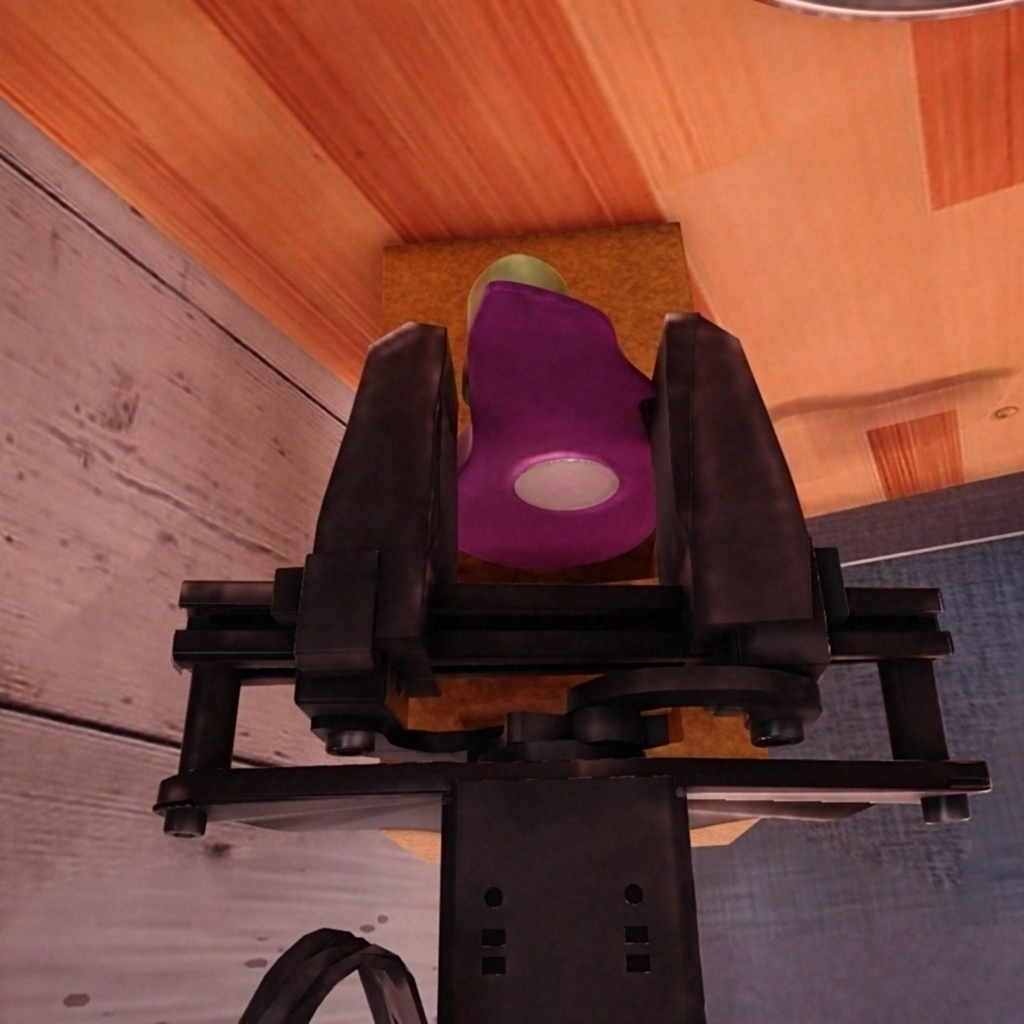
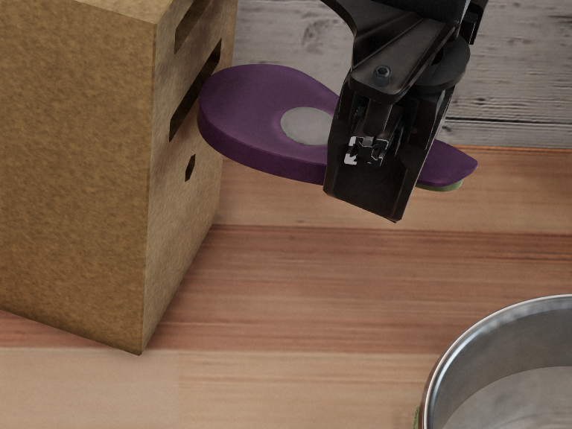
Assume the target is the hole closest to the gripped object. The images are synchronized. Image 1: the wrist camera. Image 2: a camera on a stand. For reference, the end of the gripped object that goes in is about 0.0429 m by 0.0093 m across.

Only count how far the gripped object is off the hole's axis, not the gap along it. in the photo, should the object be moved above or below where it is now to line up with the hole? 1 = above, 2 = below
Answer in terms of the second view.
1
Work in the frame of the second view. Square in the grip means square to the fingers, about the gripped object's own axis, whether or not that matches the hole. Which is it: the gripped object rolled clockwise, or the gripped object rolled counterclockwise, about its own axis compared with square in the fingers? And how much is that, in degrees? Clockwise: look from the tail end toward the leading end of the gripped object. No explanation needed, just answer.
0 deg
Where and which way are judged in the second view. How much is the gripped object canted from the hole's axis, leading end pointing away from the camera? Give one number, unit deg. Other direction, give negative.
-1
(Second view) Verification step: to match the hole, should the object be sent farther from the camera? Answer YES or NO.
NO
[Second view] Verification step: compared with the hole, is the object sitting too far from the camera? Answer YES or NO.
YES
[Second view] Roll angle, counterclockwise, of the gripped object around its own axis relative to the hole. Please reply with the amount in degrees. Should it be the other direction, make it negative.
-2
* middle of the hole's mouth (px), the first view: (554, 563)
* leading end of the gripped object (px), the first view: (550, 550)
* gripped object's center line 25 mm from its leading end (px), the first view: (545, 495)
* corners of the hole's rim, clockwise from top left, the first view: (449, 548), (657, 532), (663, 578), (450, 594)
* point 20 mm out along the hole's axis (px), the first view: (552, 523)
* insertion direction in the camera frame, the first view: [0.06, 0.43, 0.90]
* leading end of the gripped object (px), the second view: (201, 94)
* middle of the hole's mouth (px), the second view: (196, 88)
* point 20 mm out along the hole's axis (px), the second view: (256, 107)
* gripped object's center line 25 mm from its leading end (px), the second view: (277, 117)
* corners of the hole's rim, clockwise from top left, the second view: (222, 35), (219, 61), (168, 144), (170, 119)
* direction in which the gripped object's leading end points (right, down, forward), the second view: [-0.95, -0.30, 0.14]
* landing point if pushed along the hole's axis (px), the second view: (196, 93)
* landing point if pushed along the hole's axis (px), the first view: (550, 553)
